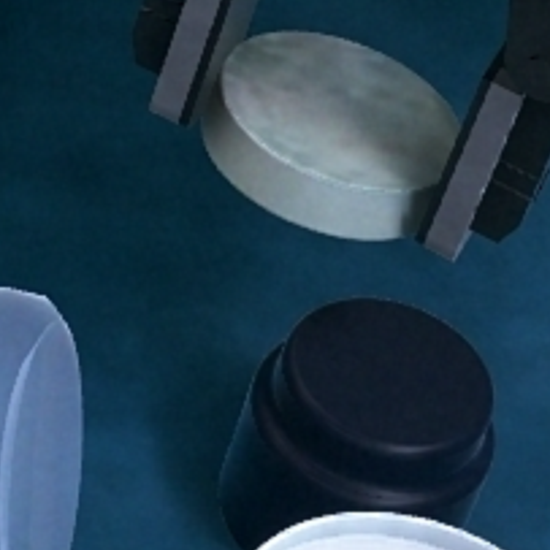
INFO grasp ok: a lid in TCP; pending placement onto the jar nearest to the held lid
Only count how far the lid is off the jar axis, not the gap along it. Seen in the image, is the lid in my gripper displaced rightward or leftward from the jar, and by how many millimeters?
Leftward, 21.6 mm
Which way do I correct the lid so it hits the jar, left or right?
right
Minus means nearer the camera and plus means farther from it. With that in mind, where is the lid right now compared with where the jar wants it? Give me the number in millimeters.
+7.8 mm
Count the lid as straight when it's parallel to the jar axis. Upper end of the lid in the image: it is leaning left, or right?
right
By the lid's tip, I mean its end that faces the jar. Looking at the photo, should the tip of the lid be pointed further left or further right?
It should be pointed further right.
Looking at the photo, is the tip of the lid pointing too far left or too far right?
It's pointing too far left.
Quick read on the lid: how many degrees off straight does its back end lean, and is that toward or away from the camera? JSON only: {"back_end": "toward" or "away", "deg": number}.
{"back_end": "away", "deg": 8}
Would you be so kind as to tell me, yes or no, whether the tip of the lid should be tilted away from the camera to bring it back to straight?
Yes
